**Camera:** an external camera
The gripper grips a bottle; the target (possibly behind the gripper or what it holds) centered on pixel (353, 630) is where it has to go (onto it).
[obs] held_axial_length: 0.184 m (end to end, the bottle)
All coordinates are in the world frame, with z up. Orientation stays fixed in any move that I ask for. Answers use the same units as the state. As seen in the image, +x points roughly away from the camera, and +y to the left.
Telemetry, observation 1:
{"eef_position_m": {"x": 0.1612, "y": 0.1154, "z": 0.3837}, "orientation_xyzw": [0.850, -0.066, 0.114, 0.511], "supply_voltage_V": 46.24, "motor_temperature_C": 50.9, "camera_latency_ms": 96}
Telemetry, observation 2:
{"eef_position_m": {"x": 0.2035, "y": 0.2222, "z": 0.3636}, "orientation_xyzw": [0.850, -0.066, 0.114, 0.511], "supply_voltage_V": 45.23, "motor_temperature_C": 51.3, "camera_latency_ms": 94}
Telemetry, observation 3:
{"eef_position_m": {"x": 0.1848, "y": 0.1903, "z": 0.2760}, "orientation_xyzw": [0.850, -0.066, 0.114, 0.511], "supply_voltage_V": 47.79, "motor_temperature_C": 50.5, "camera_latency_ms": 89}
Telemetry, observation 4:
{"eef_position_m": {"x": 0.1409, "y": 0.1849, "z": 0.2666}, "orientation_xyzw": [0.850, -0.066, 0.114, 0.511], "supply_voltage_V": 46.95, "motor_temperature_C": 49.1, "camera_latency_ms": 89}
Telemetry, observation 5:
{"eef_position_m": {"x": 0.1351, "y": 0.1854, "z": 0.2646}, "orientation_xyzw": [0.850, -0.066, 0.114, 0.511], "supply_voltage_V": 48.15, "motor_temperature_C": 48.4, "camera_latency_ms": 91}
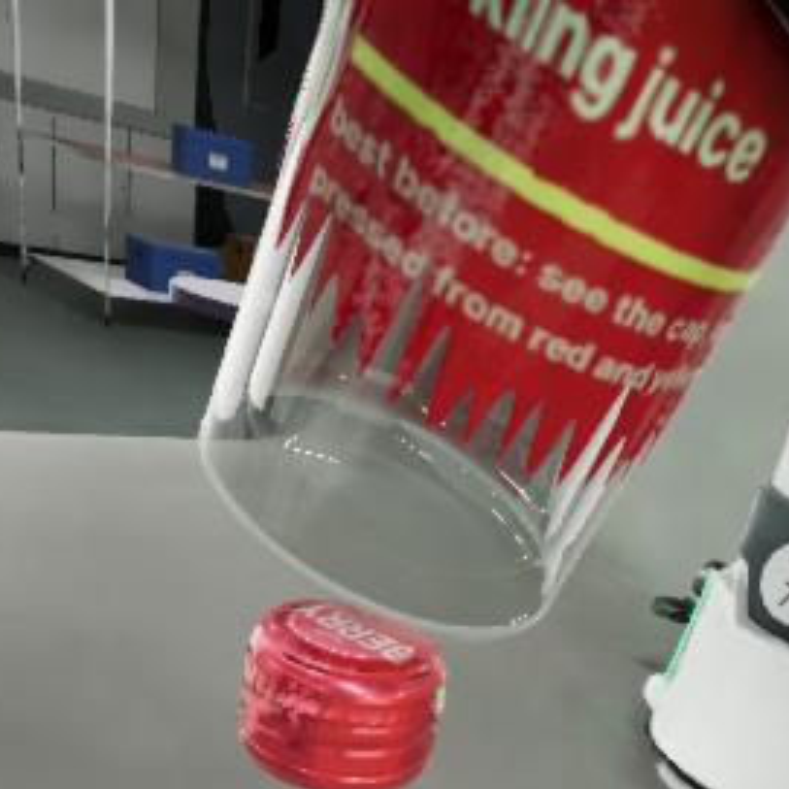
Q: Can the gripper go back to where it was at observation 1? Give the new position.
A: {"x": 0.1612, "y": 0.1154, "z": 0.3837}
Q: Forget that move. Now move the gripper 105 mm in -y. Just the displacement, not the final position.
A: {"x": 0.0000, "y": -0.1050, "z": 0.0000}
